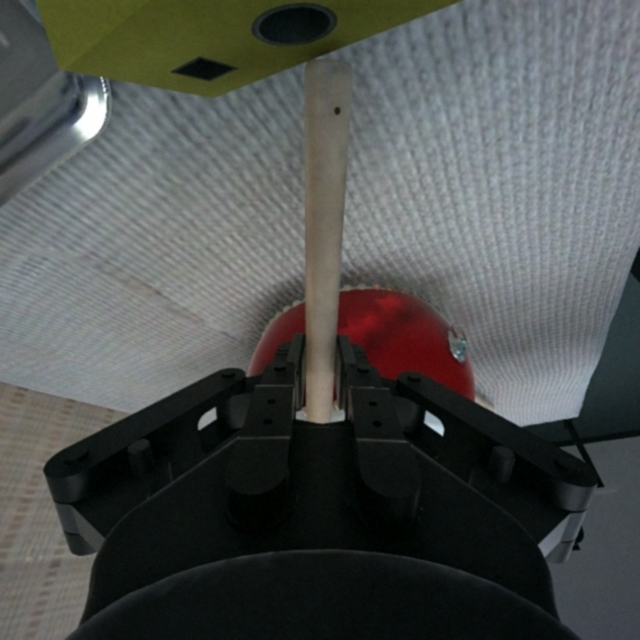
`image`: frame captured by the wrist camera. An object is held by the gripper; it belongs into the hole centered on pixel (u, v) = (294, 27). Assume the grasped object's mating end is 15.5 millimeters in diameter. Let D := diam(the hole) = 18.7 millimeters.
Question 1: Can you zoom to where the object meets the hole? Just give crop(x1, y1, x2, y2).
crop(180, 0, 450, 270)
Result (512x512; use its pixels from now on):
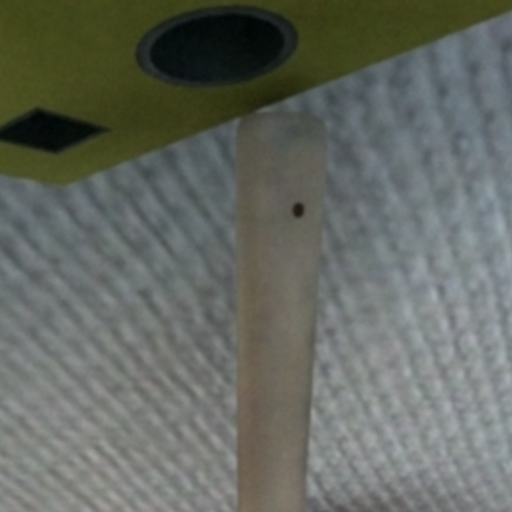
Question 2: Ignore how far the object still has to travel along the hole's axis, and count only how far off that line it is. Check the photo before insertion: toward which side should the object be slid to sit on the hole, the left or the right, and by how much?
The left, 8.8 mm
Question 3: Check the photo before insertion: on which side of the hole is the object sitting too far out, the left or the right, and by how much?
The right, 8.8 mm
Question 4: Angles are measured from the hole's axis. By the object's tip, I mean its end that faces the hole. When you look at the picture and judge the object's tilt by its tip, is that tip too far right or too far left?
The tip is too far right.
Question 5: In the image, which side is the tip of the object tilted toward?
Right
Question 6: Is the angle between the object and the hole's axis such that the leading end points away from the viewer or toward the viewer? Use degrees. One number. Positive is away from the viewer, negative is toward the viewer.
-10
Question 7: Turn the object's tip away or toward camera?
away
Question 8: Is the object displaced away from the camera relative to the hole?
Yes
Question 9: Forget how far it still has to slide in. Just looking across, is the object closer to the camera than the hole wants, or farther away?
farther away
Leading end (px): [282, 115]
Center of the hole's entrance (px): [217, 51]
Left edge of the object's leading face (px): [236, 114]
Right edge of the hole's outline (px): [285, 41]
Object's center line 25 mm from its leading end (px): [277, 288]
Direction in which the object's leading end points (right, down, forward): [0.02, -0.83, -0.55]
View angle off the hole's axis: 70 degrees
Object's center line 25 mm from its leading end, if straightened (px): [294, 287]
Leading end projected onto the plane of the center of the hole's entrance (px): [280, 89]
